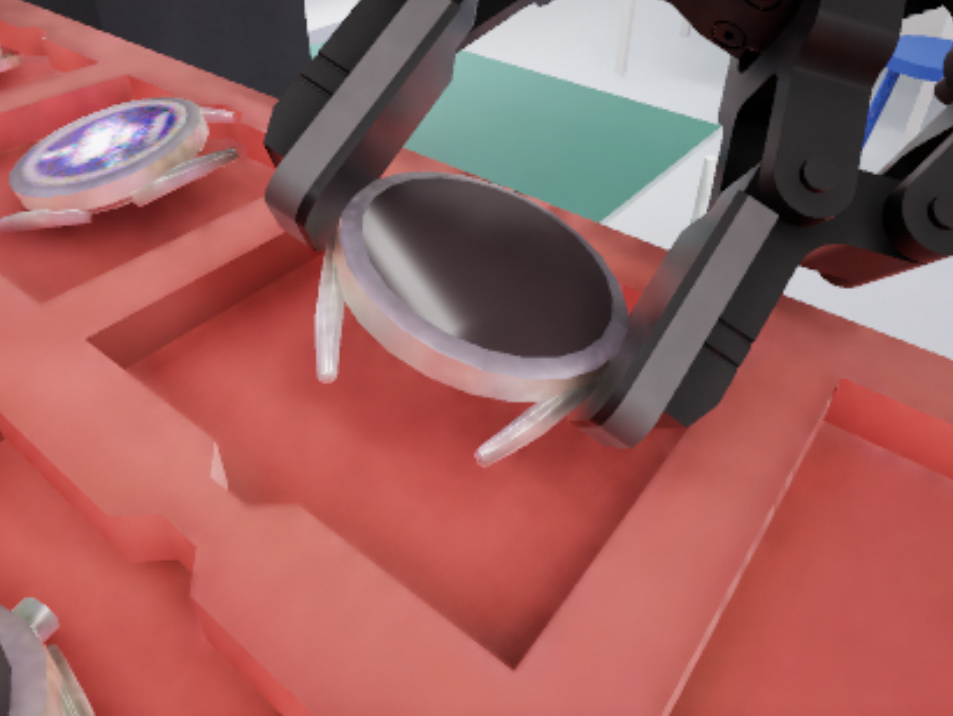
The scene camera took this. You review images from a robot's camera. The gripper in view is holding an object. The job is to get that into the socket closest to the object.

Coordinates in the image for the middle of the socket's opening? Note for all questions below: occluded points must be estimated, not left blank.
(422, 339)

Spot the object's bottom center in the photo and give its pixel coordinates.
(468, 307)

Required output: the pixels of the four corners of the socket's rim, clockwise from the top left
(56, 352), (390, 174), (762, 328), (489, 708)

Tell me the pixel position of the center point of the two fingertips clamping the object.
(463, 300)

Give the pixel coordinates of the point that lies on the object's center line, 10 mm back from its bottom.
(491, 260)

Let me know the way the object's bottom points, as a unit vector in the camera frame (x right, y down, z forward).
[-0.36, 0.74, 0.58]

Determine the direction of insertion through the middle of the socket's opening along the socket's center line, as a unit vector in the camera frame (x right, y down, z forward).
[-0.02, 0.81, 0.58]

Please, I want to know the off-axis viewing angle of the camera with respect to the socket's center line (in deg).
49°

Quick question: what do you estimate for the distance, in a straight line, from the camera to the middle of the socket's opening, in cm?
13.0 cm

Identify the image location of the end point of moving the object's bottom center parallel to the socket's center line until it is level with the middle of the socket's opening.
(467, 363)

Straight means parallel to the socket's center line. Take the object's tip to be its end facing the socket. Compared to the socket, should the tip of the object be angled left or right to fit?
Right.

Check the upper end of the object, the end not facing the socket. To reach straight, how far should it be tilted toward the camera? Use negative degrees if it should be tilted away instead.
-3°

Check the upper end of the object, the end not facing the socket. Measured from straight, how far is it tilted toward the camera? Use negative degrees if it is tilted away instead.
3°

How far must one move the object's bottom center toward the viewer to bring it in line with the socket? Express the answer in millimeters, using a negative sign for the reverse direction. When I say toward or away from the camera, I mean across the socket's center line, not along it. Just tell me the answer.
-6
